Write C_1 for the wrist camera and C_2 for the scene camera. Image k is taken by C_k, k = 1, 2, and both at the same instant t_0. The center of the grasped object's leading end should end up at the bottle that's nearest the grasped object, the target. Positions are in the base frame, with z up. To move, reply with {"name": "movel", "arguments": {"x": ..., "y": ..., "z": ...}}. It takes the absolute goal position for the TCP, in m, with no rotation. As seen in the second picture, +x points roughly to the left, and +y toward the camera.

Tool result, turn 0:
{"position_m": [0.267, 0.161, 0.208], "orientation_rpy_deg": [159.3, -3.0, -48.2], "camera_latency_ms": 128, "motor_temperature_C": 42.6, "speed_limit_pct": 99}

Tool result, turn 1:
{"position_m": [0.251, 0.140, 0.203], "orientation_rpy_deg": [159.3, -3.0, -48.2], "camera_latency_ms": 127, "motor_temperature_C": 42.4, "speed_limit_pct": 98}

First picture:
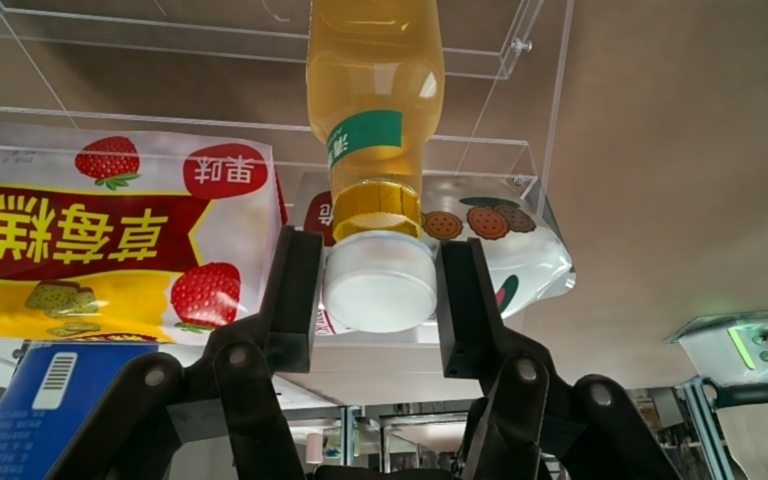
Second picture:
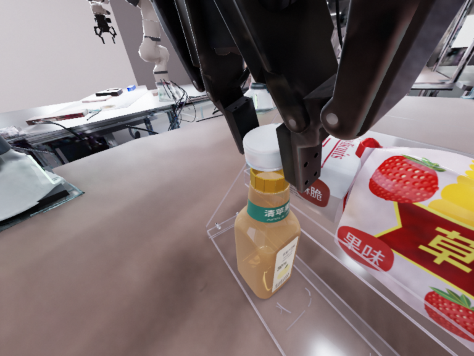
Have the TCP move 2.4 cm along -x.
{"name": "movel", "arguments": {"x": 0.227, "y": 0.140, "z": 0.203}}
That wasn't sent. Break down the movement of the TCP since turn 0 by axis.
[-0.016, -0.021, -0.005]
